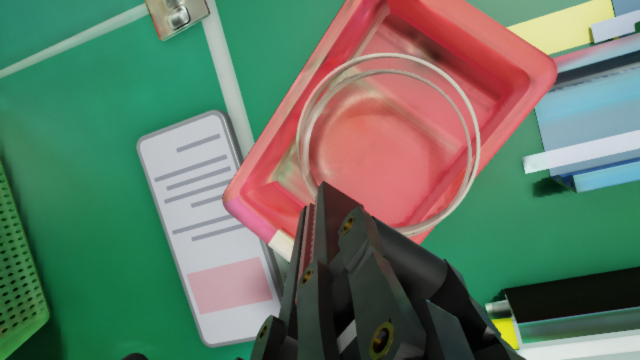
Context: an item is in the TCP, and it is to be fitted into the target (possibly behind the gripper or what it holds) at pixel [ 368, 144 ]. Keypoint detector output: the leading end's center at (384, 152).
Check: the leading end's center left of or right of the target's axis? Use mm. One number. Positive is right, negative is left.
9.1
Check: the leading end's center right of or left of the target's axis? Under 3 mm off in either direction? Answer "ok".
right
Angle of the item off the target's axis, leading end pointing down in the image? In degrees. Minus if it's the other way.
-3
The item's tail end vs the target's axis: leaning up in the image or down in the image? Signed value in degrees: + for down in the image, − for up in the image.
3
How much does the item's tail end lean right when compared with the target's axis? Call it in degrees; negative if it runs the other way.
-3
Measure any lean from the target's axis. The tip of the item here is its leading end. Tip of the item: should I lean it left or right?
Left.
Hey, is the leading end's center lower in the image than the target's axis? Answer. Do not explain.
yes
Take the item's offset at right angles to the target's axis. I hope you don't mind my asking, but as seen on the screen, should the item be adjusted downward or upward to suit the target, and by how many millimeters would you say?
Upward, 2.6 mm
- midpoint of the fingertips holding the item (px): (331, 212)
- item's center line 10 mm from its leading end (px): (380, 155)
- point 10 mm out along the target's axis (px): (365, 145)
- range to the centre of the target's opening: 20.3 cm
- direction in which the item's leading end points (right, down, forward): [0.32, -0.19, 0.93]
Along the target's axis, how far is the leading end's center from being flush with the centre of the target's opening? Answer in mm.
Hard to tell from nearly end-on: roughly 0 to 16 mm. A look from the side would help.
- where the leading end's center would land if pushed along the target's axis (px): (387, 150)
